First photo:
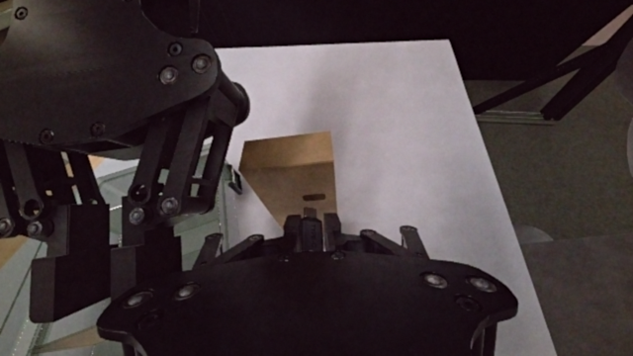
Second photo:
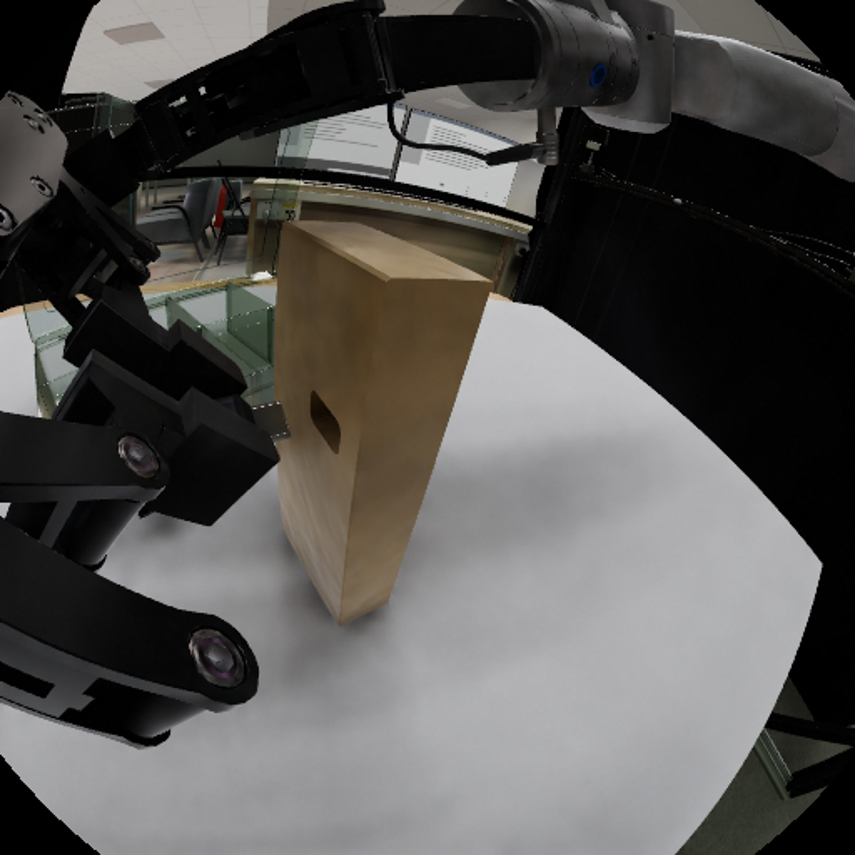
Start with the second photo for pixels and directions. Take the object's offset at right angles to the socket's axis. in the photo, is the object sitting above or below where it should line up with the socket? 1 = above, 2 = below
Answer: 1
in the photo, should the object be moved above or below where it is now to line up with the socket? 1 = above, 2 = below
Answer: 2
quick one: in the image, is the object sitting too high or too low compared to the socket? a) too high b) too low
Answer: a
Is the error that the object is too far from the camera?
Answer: Yes
